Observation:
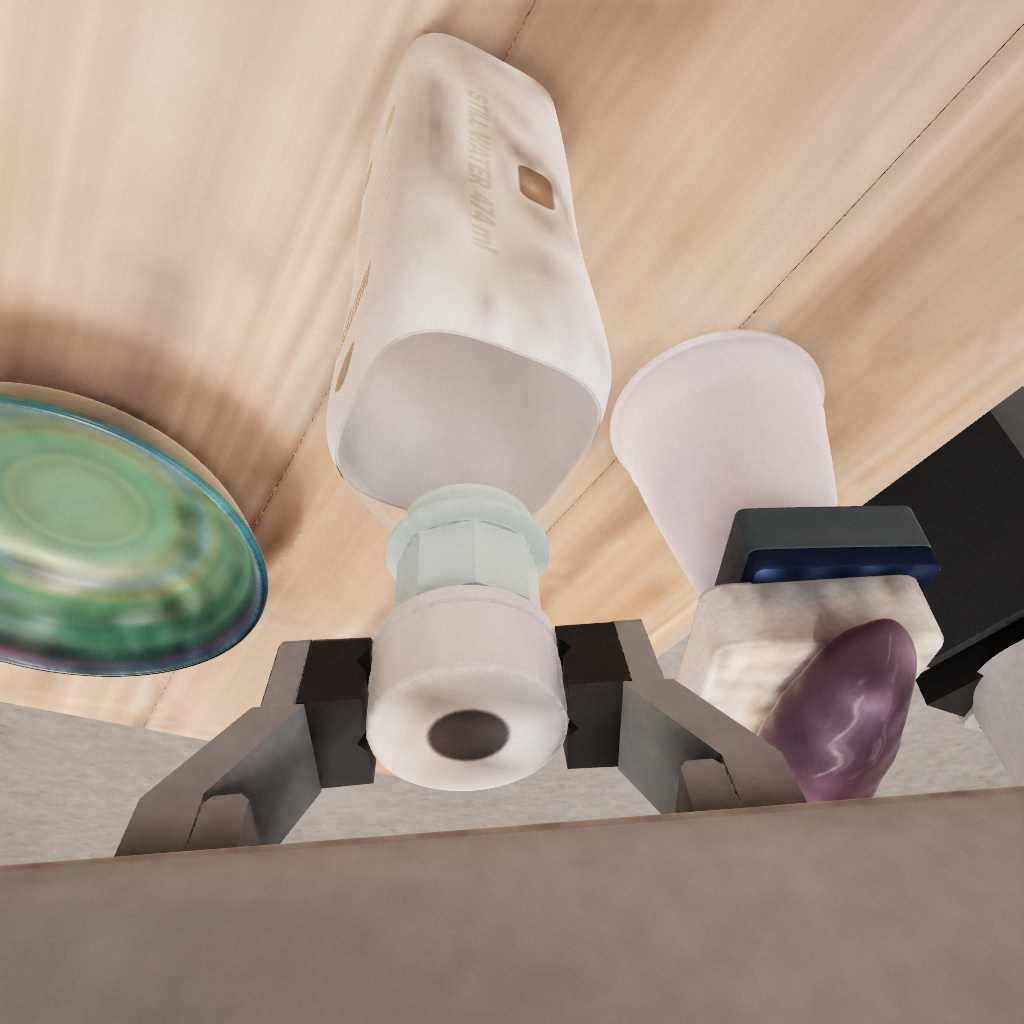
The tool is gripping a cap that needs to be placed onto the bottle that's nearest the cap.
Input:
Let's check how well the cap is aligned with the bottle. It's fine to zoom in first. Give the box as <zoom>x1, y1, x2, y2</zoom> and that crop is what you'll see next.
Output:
<zoom>280, 470, 580, 770</zoom>
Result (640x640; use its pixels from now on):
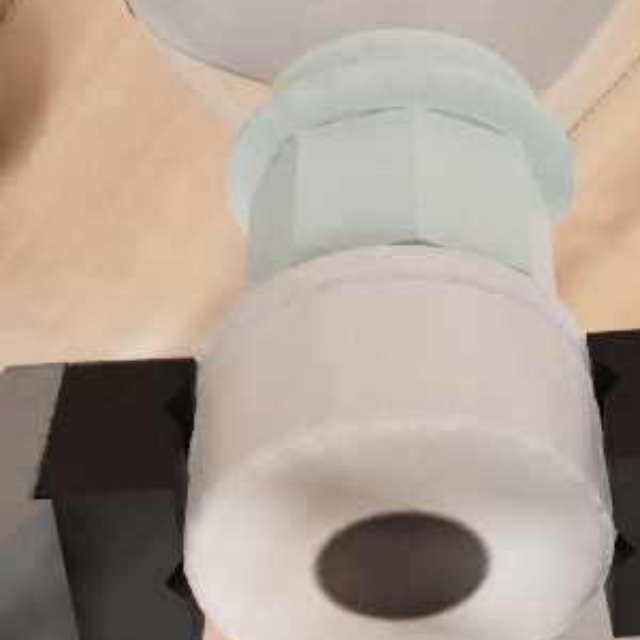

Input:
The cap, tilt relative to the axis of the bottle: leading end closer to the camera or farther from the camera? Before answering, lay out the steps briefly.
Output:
If it were straight, the cap would be seen about 58° from end-on
It's seen about 48° from end-on
Its tail end leans 58 - 48 = 10° closer to the camera, so its leading end points farther from the camera
So: farther

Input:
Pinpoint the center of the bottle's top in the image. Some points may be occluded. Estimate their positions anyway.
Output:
(403, 334)

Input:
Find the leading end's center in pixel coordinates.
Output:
(395, 385)

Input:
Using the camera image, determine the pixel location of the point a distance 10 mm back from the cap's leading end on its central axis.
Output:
(399, 485)

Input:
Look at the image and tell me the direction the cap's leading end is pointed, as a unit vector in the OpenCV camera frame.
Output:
[-0.08, -0.61, 0.79]

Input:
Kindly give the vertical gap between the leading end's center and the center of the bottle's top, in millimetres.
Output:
5.1

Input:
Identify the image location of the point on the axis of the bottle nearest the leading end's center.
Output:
(403, 387)

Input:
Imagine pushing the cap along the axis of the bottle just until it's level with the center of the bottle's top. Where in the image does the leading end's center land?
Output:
(395, 331)
